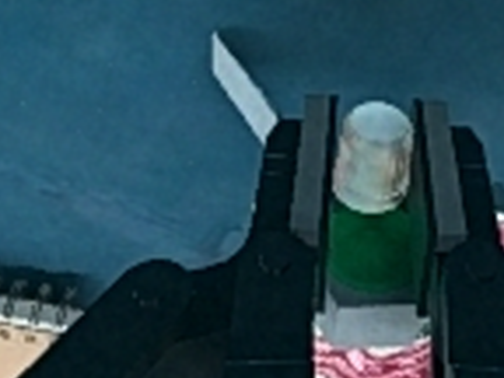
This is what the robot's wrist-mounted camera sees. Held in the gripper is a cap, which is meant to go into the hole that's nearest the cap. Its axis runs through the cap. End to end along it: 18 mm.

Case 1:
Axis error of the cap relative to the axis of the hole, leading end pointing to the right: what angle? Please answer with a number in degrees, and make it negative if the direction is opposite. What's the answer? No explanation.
0
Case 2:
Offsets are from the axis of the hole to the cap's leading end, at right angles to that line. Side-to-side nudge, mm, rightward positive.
3 mm
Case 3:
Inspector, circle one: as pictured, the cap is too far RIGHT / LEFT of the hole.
Left
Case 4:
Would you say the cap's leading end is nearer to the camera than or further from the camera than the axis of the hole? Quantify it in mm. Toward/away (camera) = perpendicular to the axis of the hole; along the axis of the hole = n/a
9 mm further
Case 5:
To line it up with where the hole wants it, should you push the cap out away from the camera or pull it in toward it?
Pull in
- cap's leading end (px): (369,184)
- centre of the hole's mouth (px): (374,241)
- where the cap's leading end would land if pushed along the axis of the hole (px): (366,203)
